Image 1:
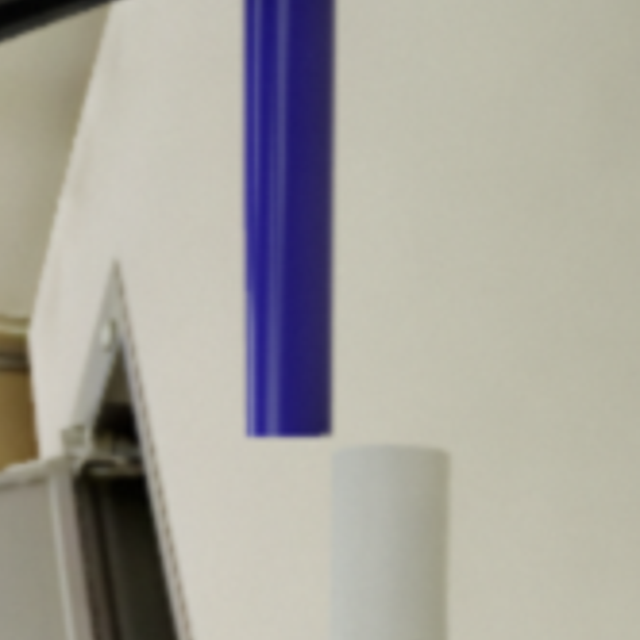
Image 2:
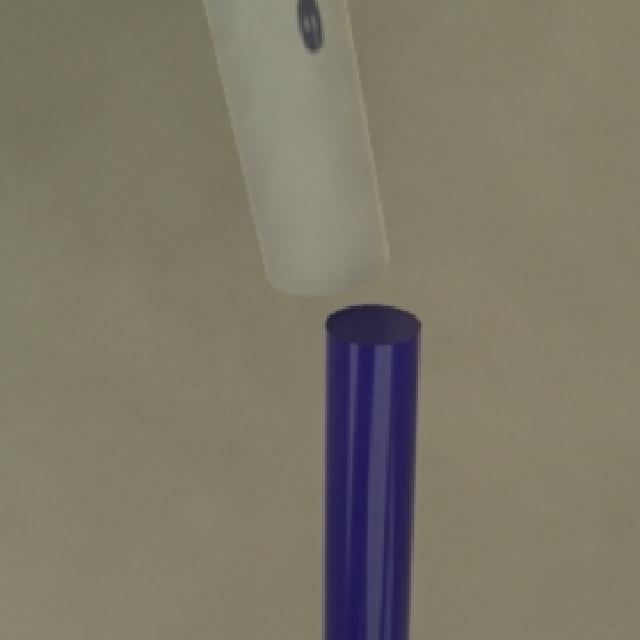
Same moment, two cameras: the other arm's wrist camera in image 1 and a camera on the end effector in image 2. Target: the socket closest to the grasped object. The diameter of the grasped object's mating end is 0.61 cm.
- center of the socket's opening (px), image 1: [391, 454]
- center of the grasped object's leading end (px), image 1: [289, 435]
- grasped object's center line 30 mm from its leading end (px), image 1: [289, 19]
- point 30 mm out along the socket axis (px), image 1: [398, 62]
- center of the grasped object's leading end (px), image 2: [373, 324]
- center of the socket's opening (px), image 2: [328, 264]
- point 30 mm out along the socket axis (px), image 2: [395, 597]
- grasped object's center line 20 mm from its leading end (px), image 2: [367, 582]
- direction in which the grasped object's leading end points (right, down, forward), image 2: [0.03, -0.86, -0.50]
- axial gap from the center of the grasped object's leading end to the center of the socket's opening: 1.2 mm
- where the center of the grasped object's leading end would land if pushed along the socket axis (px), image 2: [369, 307]
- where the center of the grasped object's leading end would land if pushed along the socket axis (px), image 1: [289, 453]
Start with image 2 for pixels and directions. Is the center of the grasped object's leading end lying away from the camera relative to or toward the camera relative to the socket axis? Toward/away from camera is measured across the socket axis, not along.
toward
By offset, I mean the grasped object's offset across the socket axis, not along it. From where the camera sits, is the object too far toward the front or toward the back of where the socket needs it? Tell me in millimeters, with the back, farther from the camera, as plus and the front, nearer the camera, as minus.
-6.7 mm
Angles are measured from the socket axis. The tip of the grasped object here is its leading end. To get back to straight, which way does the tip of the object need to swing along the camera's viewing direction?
Toward the camera
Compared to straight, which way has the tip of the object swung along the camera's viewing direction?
Away from the camera
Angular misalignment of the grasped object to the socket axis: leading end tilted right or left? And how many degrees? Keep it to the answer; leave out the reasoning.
right, 11°
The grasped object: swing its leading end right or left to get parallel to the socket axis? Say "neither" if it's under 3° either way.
left
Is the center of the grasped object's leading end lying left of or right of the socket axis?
right
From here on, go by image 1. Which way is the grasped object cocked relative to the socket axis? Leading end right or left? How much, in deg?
right, 1°
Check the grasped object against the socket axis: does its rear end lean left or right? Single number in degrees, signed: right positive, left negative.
-1
